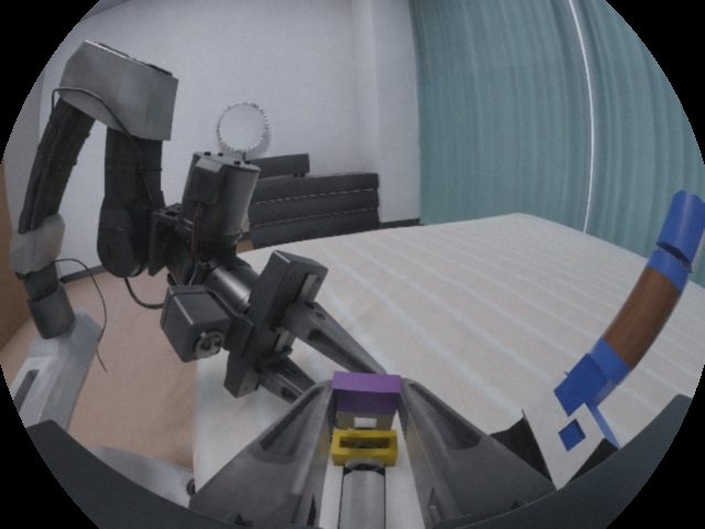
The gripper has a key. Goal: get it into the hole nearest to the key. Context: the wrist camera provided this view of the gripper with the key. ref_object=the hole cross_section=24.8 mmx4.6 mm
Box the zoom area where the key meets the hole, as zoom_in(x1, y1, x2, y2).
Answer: zoom_in(300, 320, 450, 470)
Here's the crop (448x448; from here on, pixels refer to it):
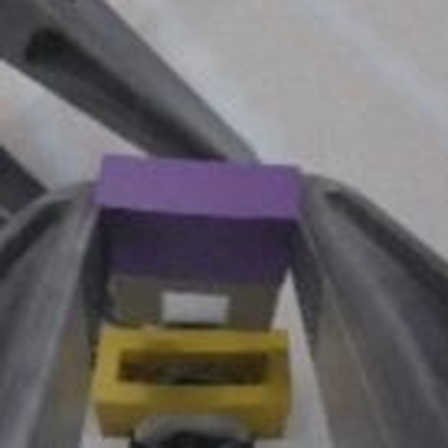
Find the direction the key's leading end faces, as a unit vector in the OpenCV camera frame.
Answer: [0.03, 0.87, 0.50]
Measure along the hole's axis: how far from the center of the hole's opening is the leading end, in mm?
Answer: 7.9 mm
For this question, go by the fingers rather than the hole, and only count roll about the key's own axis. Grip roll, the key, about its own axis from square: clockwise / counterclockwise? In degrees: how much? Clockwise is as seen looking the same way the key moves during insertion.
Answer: clockwise, 6.4°
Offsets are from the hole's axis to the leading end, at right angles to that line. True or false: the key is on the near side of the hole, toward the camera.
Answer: False
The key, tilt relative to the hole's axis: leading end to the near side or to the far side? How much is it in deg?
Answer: far side, 6.7°
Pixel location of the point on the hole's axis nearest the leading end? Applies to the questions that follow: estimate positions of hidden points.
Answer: (193, 347)
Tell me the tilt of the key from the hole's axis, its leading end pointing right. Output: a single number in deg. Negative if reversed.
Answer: -0.6
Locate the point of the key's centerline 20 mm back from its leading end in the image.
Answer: (196, 271)
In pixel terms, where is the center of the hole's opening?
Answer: (193, 368)
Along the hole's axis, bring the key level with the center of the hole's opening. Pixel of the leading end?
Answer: (194, 346)
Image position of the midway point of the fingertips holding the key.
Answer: (195, 216)
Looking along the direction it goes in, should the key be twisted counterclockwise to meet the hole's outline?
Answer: Yes.
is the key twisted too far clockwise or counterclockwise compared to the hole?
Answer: clockwise
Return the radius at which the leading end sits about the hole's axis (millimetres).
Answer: 4.3 mm
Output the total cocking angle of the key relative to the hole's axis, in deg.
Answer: 6.7°
